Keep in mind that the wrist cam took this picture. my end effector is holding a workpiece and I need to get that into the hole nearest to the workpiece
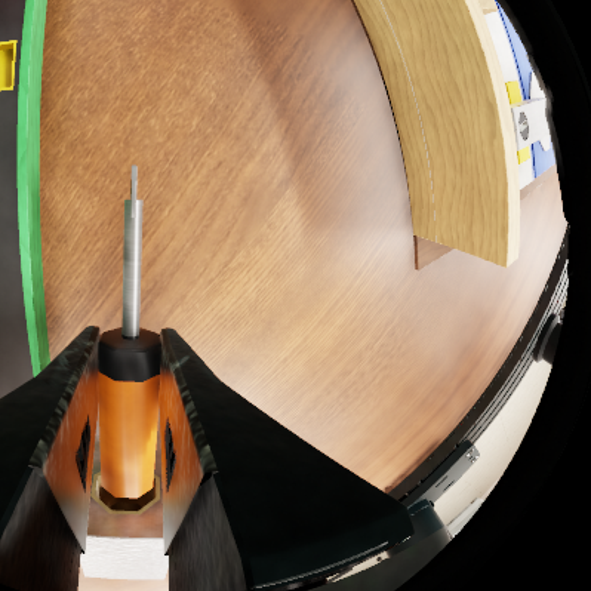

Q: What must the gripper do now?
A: Swing the workpiece's rear end 8° nearer to the camera, pivoting on its leading end. Then push it straight in.
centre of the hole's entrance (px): (126, 487)
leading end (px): (127, 482)
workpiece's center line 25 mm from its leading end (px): (128, 432)
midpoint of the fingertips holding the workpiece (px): (130, 342)
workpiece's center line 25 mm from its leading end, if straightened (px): (127, 439)
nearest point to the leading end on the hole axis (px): (126, 484)
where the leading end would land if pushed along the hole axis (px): (127, 485)
